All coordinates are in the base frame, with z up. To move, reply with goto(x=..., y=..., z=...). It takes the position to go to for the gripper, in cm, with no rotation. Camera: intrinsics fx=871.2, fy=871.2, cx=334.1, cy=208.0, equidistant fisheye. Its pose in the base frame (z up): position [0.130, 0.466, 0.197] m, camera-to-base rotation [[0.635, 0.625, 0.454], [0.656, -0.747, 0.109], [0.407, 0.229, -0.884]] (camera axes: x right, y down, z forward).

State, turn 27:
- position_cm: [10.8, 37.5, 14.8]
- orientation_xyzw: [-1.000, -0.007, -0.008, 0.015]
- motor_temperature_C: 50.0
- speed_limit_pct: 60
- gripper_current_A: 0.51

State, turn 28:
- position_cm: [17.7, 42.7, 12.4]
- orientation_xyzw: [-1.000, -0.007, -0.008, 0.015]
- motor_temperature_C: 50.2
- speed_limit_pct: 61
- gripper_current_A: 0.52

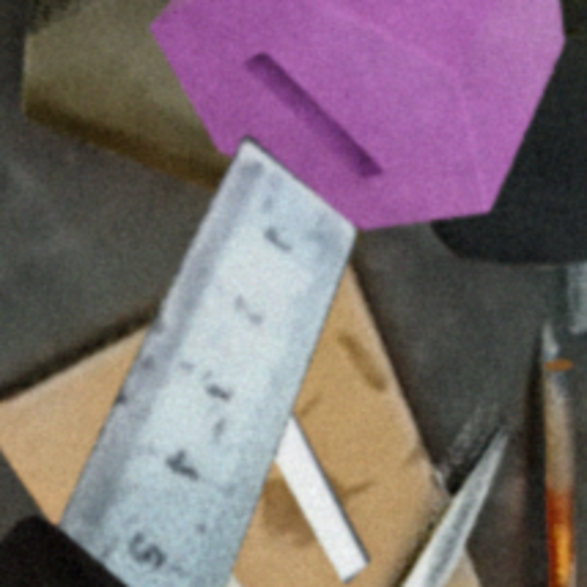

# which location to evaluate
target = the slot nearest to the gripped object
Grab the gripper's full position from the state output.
[17.7, 42.7, 12.4]
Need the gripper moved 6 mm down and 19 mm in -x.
goto(x=15.8, y=42.7, z=11.8)
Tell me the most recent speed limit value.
61%
